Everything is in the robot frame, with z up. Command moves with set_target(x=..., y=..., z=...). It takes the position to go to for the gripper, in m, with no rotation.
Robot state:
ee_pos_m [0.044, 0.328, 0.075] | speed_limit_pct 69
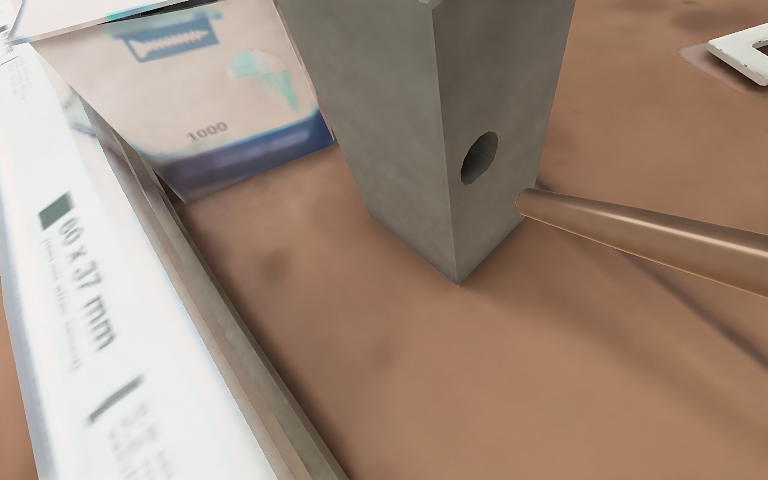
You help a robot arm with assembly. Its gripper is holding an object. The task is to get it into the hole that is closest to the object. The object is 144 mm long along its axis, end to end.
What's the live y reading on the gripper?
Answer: 0.328 m
